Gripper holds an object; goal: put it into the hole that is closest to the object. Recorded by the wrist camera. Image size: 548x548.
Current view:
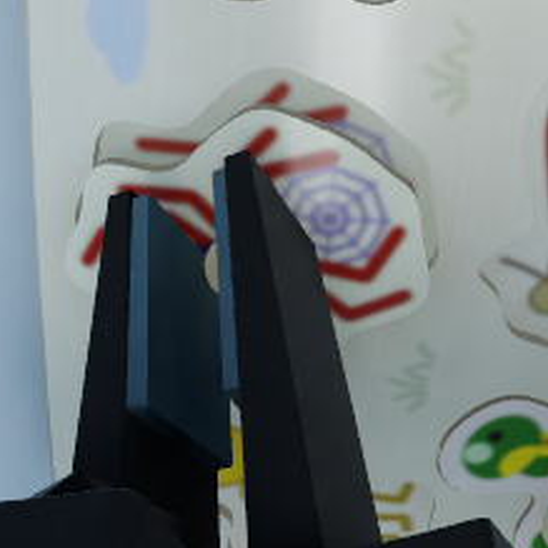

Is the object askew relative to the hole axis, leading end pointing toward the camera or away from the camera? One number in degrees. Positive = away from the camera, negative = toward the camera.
1.1
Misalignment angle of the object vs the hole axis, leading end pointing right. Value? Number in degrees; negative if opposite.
-1.0
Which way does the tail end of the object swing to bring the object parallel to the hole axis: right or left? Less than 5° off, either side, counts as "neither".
neither
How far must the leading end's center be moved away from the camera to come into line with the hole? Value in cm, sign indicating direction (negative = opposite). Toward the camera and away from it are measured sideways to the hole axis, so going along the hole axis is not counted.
-0.6
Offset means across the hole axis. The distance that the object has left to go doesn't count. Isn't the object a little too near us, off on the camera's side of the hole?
No
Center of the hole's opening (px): (251, 228)
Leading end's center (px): (245, 262)
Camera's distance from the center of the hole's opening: 16.2 cm
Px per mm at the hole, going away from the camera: 4.7
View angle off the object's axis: 29.4°
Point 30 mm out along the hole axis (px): (220, 313)
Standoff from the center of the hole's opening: 0.2 cm
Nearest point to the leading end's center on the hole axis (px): (249, 233)
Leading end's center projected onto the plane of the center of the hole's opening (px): (246, 257)
